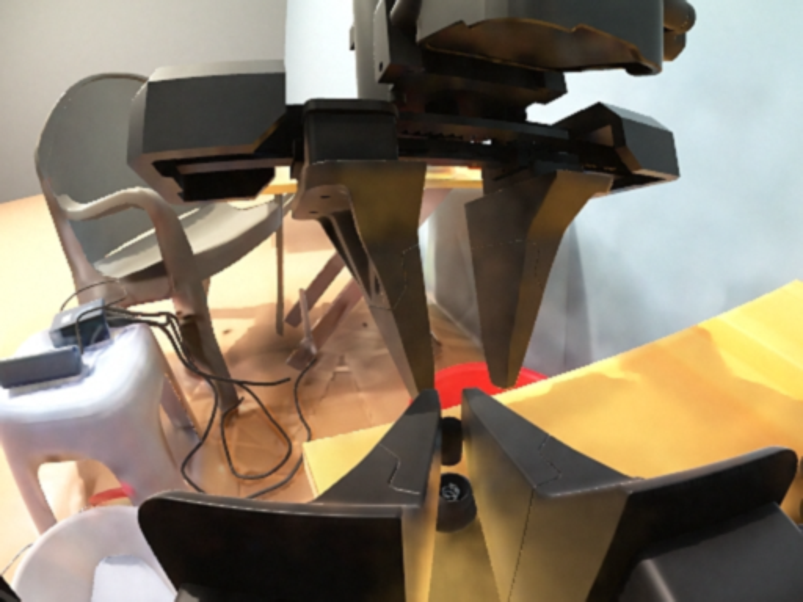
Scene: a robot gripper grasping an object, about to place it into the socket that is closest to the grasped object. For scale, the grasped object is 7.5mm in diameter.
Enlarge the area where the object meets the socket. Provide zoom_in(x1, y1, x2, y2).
zoom_in(360, 390, 520, 550)
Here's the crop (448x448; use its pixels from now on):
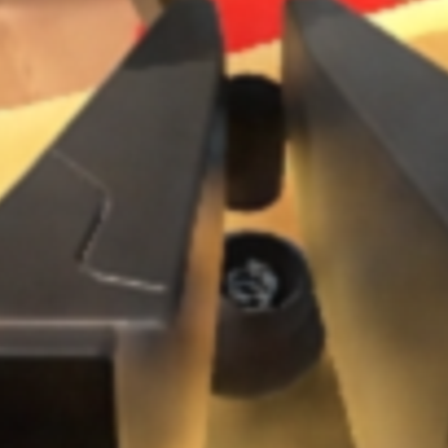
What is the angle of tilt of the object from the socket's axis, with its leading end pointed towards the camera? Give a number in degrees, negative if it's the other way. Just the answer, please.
+2
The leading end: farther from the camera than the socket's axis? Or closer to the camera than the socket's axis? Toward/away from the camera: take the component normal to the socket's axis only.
Farther
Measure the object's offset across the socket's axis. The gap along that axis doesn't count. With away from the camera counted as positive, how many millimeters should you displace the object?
-9 mm
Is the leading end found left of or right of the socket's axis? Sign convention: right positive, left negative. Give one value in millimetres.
-2
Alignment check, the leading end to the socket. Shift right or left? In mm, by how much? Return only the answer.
2 mm right
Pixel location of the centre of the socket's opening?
x=255, y=271
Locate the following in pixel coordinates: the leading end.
x=245, y=188
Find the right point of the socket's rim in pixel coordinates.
x=301, y=279
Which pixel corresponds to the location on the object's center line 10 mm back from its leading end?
x=248, y=115
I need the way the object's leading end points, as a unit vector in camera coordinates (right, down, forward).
[0.04, 0.92, 0.40]
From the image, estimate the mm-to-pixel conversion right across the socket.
10.3
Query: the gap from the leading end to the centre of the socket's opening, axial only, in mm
2
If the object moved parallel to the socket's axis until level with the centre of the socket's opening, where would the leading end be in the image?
x=242, y=204
